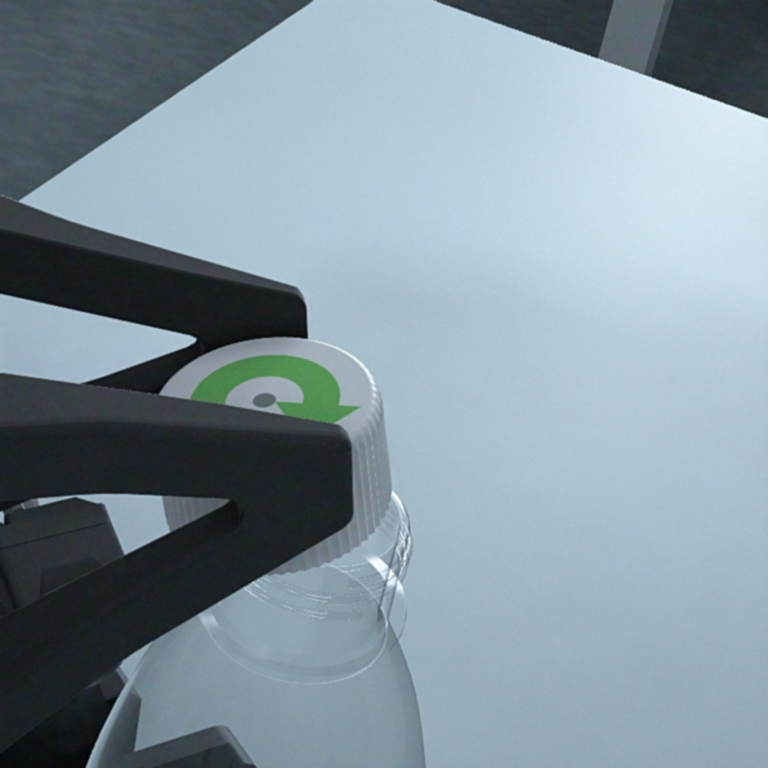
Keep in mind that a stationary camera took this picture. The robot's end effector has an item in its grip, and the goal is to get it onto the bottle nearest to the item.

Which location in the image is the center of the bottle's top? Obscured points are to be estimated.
[318, 510]
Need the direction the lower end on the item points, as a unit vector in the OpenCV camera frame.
[0.07, 0.79, 0.61]
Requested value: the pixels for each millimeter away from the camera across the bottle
4.2
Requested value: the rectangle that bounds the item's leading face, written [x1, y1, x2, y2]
[165, 425, 392, 575]
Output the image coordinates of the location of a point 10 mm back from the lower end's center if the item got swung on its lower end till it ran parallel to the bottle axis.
[290, 439]
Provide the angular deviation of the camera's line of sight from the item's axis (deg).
49.6°
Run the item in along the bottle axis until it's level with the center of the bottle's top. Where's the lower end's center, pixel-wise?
[269, 543]
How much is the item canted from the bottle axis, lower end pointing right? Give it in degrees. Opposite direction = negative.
14.6
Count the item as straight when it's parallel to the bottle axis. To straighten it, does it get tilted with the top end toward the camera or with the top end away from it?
Top away
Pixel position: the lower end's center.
[278, 497]
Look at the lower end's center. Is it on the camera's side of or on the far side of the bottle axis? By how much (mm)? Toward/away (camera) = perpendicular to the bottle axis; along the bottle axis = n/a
Camera's side, 9.6 mm
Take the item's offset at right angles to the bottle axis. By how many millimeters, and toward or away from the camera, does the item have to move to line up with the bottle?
9.6 mm away from the camera.
